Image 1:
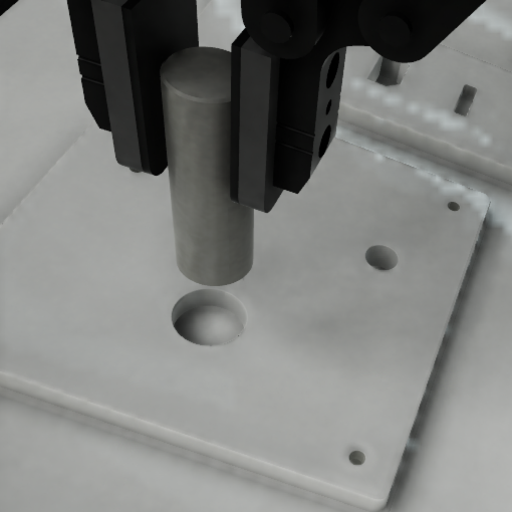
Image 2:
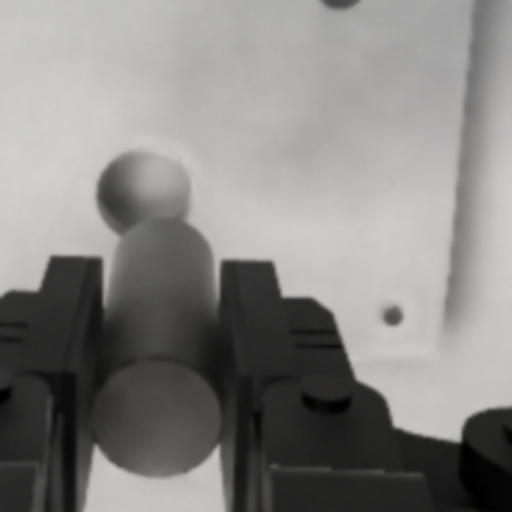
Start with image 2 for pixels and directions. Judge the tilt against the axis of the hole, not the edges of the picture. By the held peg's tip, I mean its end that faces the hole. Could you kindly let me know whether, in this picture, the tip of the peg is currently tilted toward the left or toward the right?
The tip is tilted toward the right.
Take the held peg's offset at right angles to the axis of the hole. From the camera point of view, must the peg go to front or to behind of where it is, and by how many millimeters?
To front, 3.1 mm
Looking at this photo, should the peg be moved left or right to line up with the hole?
It should be moved left.
